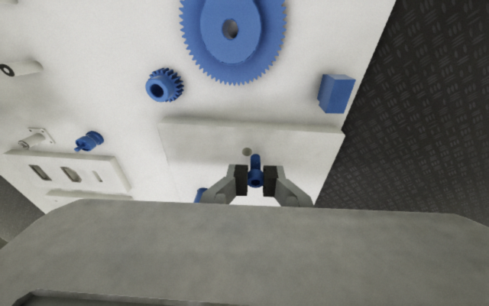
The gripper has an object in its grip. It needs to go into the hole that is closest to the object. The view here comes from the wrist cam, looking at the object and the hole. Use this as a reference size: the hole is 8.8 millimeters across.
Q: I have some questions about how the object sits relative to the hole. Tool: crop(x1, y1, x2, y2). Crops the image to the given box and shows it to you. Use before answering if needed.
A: crop(210, 100, 310, 200)
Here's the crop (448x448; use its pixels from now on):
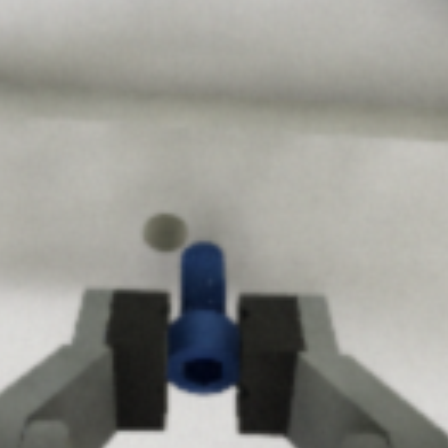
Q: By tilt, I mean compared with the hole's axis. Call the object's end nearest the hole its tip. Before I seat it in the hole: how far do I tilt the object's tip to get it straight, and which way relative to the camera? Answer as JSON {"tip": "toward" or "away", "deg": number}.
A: {"tip": "away", "deg": 5}
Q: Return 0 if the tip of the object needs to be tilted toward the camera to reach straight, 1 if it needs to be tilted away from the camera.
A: 1
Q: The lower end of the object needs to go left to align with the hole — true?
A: Yes
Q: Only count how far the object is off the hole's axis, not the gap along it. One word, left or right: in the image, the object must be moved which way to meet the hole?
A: left
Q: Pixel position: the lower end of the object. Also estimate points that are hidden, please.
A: [202, 256]
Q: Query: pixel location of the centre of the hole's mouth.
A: [165, 233]
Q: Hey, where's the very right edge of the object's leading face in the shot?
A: [224, 257]
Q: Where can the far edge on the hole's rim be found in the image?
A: [164, 251]
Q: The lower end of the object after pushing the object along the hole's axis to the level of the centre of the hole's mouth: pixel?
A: [202, 241]
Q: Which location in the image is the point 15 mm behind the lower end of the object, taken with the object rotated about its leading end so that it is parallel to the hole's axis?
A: [201, 308]
